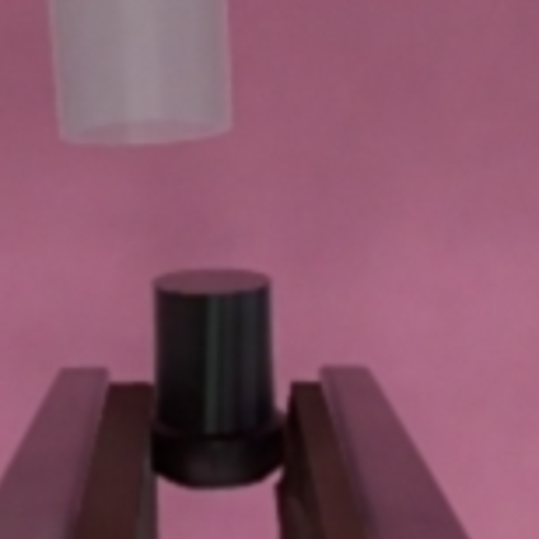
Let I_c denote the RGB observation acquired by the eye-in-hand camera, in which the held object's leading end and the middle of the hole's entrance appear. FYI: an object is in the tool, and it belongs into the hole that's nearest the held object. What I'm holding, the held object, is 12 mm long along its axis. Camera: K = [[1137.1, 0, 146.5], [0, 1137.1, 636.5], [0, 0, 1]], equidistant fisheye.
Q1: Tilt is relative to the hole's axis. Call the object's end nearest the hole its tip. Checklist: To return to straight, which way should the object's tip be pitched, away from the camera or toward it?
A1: The tip should be pitched 4° toward the camera.

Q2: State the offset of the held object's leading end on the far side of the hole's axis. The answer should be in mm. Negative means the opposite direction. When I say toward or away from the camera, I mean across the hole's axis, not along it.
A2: 0.1
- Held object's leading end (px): (211, 280)
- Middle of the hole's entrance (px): (145, 130)
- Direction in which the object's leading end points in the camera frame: [-0.05, -0.87, -0.50]

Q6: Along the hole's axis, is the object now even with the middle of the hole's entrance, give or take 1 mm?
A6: No
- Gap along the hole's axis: 9.1 mm
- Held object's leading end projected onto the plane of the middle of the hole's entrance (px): (204, 127)
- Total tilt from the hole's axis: 4 degrees
